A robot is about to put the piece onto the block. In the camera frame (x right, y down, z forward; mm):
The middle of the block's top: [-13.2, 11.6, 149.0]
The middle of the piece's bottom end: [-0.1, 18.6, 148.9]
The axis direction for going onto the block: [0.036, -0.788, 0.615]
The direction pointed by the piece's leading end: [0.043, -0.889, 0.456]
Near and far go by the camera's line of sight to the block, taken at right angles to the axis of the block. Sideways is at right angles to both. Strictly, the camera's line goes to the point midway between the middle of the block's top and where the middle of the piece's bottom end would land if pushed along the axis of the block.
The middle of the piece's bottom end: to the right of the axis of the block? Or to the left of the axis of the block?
right
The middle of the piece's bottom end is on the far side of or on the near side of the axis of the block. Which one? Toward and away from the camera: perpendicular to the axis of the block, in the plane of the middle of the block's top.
far side
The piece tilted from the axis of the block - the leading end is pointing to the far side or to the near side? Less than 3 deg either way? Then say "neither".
near side
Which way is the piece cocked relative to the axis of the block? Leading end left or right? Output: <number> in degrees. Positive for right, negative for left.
-0.4
